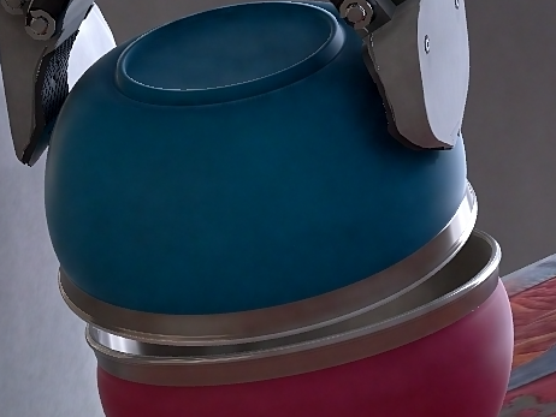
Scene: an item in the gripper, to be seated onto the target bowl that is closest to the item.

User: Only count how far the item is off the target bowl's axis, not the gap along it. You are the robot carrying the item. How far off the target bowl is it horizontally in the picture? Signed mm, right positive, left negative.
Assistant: -4.2 mm

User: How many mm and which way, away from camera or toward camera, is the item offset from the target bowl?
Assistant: 2.5 mm away from the camera.

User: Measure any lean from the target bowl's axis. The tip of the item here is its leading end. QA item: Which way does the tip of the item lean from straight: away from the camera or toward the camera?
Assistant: The tip leans 12° away from the camera.

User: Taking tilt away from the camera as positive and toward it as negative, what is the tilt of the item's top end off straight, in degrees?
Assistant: -12°

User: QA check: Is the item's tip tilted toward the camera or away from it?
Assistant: The tip is tilted 12° away from the camera.
